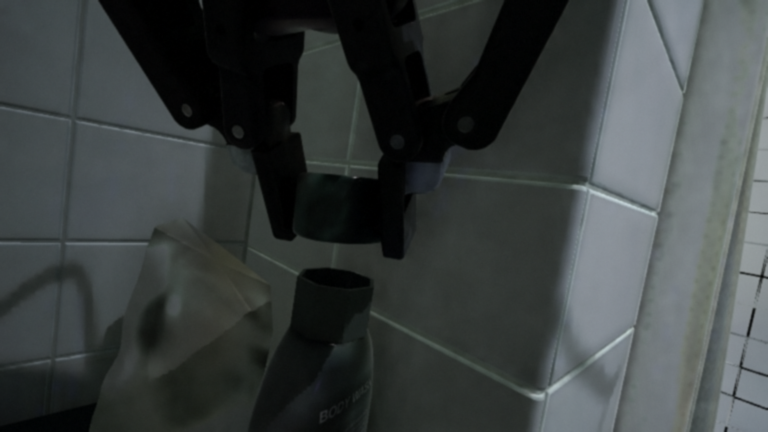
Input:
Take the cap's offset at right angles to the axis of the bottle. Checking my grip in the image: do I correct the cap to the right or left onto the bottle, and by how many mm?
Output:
Right, 0.9 mm
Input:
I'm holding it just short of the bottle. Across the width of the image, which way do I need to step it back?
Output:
To the right.
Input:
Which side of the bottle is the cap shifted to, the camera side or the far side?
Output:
The camera side, 4.0 mm.
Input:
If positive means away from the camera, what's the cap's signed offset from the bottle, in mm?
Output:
-4.0 mm
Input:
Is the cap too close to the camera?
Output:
Yes.
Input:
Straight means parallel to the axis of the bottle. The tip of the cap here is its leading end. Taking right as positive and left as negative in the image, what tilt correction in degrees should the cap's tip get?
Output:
-2.9°
